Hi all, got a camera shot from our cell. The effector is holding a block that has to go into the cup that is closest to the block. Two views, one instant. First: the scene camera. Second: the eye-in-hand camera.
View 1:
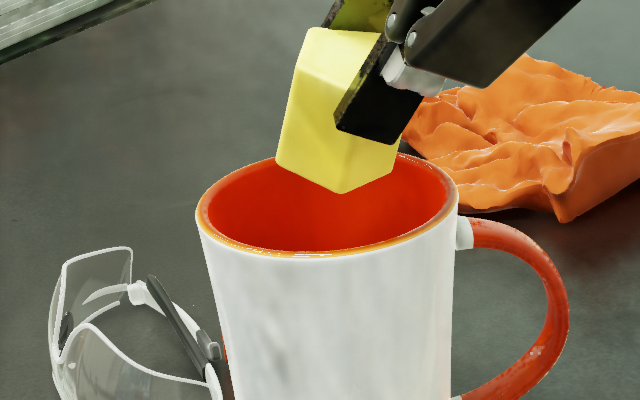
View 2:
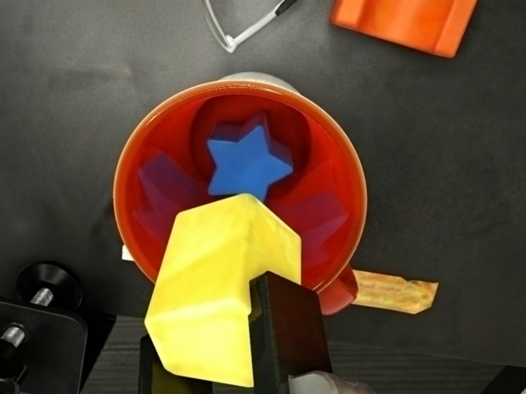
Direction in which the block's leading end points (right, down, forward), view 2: [0.07, -0.65, 0.76]

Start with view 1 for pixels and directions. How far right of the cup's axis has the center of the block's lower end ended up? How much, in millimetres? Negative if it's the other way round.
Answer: 3.0
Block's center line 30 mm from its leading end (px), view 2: (224, 317)
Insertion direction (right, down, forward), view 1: [0.08, 0.91, 0.41]

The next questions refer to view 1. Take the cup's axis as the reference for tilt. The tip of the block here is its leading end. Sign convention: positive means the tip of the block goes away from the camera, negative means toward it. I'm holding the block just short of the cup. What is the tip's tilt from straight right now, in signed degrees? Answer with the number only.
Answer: 14.1

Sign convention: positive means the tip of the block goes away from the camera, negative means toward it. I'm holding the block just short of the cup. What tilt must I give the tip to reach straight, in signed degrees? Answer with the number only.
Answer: -14.1
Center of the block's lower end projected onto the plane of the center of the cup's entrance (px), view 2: (239, 220)
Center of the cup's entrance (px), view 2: (239, 210)
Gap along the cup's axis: 15.9 mm
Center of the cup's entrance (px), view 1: (326, 197)
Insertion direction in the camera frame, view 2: [0.01, -0.35, 0.94]

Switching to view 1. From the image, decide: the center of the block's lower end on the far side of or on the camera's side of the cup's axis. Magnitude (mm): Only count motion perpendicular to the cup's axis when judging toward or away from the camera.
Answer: Camera's side, 2.2 mm

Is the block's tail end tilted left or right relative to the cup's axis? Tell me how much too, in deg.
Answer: Right, 14.8°

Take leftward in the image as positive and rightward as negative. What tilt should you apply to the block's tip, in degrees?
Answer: -14.8°
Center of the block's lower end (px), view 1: (331, 156)
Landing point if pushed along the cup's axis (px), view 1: (335, 199)
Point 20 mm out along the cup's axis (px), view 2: (235, 234)
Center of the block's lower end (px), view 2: (236, 239)
